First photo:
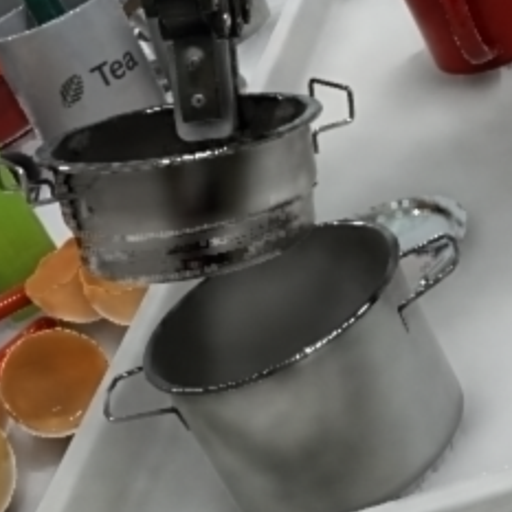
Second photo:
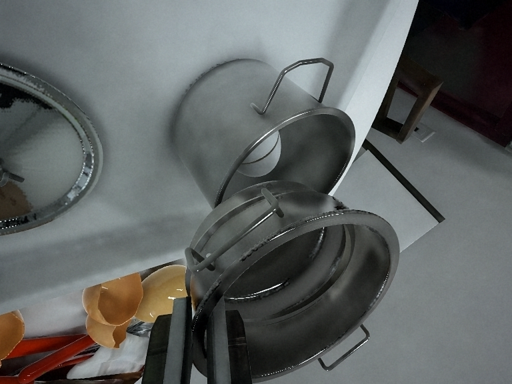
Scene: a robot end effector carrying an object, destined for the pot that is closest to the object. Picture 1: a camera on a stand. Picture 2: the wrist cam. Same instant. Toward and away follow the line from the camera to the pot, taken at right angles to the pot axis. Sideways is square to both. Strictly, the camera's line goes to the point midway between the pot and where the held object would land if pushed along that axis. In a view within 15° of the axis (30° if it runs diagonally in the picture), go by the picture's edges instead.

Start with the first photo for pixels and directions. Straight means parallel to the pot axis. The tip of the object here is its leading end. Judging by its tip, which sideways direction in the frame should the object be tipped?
Right
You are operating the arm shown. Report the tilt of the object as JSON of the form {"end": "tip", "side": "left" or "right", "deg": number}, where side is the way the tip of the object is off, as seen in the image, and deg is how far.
{"end": "tip", "side": "left", "deg": 17}
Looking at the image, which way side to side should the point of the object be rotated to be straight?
Right
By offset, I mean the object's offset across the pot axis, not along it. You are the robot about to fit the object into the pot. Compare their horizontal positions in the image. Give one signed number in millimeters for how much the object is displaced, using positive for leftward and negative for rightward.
+11.7 mm
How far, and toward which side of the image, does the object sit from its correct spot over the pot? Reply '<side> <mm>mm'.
left 11.7mm
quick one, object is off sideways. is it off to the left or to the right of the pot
to the left
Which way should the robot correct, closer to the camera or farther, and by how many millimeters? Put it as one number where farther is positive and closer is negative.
-31.8 mm
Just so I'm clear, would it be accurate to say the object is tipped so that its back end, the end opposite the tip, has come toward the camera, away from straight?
No
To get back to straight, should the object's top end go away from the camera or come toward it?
Toward
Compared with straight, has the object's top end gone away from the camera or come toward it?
Away
